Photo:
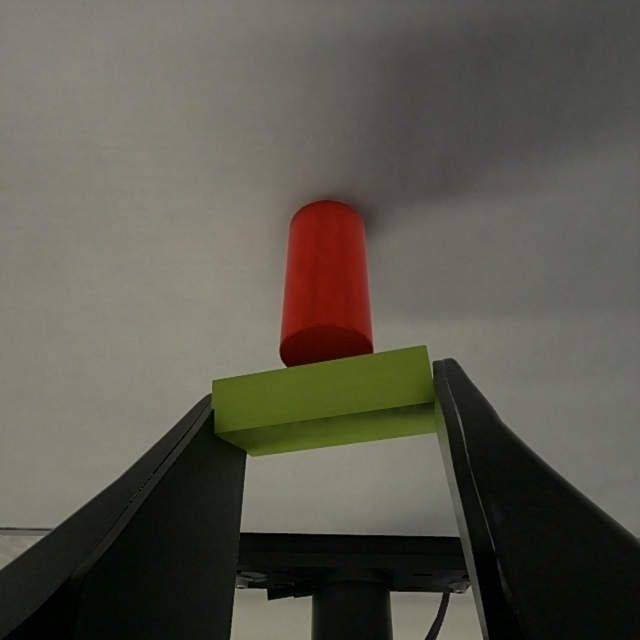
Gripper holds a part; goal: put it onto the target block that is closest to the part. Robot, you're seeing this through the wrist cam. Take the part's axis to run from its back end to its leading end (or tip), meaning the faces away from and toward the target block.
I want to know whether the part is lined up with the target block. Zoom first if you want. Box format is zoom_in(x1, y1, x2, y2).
zoom_in(190, 180, 550, 540)
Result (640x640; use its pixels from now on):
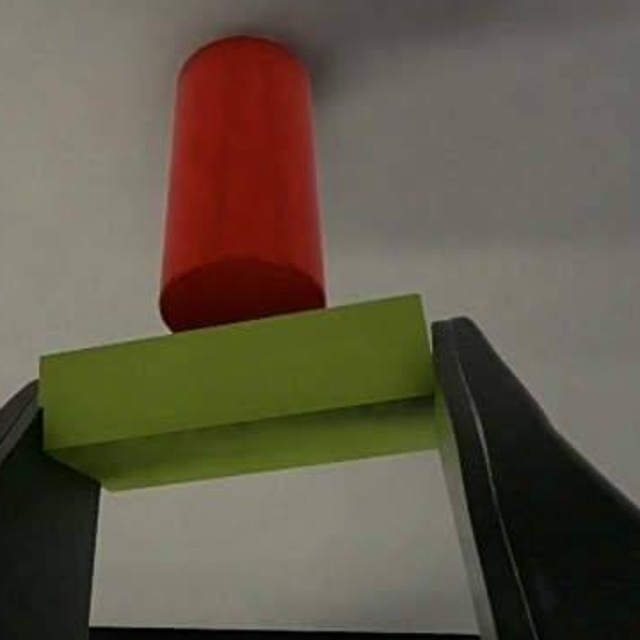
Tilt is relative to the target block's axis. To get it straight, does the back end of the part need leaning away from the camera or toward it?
Toward the camera
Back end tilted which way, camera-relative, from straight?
Away from the camera.
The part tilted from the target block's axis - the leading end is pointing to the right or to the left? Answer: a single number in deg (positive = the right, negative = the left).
-4
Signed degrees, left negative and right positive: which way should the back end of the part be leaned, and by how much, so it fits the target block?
-4°
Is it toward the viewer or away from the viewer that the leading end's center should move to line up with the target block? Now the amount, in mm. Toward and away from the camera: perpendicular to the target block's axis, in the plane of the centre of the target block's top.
0 mm
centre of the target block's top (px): (242, 311)
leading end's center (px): (245, 357)
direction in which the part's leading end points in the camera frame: [-0.07, -0.88, 0.47]
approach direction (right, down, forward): [0.01, -0.75, 0.66]
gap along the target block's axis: 8 mm
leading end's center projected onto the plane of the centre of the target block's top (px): (245, 310)
